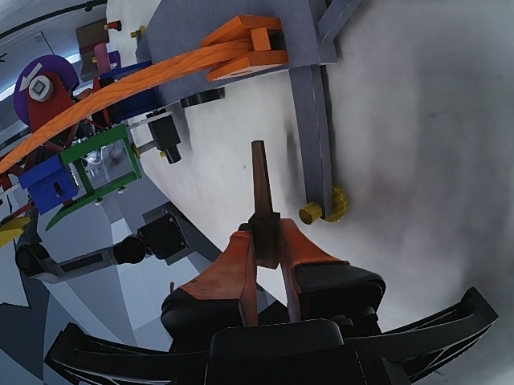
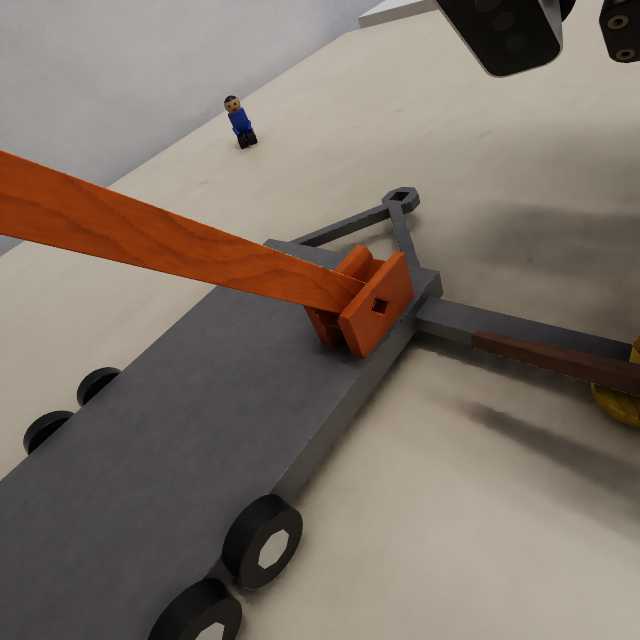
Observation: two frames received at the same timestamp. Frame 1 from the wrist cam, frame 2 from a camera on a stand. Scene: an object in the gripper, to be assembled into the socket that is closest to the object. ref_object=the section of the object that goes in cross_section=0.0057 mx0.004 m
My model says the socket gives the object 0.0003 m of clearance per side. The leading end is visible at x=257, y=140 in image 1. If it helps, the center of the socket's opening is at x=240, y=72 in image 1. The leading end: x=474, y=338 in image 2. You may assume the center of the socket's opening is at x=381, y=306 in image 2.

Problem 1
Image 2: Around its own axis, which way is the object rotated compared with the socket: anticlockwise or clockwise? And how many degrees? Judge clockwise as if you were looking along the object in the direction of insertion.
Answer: Anticlockwise, 23°
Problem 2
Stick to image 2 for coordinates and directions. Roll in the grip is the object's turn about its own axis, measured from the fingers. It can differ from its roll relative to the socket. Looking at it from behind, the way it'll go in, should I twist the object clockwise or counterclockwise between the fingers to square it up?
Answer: clockwise
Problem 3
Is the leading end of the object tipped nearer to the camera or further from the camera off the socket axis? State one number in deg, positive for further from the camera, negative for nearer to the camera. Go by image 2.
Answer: 7
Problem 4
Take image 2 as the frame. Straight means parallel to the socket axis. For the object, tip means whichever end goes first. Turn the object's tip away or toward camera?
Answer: toward
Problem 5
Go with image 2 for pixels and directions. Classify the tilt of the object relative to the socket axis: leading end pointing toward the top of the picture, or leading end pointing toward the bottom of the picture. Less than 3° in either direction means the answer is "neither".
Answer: neither
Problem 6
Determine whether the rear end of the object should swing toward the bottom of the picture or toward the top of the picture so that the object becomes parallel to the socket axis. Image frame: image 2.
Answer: Down
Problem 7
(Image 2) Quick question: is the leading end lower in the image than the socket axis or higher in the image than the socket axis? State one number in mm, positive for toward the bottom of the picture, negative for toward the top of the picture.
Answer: 1.6
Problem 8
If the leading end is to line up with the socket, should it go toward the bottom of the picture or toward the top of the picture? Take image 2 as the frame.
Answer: Up
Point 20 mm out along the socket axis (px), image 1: x=250, y=116
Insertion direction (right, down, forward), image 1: [-0.21, -0.88, -0.44]
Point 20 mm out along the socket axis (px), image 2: x=436, y=321
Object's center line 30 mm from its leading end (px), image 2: x=597, y=369
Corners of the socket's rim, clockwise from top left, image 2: x=376, y=296, x=389, y=301, x=385, y=315, x=372, y=311
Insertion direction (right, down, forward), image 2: [-0.74, -0.25, 0.62]
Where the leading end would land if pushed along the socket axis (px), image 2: x=380, y=311
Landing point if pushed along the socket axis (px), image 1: x=242, y=72
